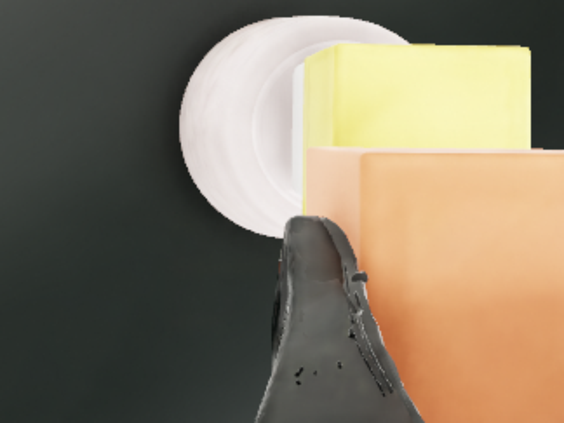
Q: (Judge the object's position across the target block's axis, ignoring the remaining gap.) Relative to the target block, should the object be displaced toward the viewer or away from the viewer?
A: Away from the viewer

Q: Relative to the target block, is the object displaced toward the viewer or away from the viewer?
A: Toward the viewer

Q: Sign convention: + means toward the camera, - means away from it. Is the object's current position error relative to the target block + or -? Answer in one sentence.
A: The error is +.

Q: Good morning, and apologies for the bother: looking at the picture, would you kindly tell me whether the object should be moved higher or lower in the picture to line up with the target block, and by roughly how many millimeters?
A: Higher, by 19.4 mm

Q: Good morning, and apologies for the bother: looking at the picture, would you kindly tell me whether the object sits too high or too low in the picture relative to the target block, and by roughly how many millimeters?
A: Too low, by 19.4 mm

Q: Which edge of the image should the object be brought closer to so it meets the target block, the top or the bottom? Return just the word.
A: top
